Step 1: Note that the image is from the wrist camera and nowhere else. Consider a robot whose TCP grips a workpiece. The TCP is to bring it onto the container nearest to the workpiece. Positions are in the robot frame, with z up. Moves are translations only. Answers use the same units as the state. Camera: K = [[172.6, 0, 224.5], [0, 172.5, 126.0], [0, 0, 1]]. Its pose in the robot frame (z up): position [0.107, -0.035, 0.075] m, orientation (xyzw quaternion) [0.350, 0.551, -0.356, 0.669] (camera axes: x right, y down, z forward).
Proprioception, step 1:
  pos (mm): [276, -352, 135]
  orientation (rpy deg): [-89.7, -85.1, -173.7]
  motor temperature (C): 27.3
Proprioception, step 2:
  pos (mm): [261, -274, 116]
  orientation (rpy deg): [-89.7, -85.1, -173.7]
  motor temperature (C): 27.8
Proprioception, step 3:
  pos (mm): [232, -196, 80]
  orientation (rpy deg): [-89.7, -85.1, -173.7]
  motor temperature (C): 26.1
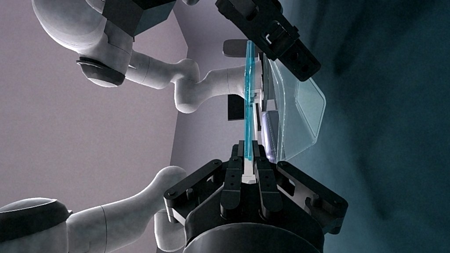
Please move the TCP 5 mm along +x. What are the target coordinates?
[237, -196, 80]
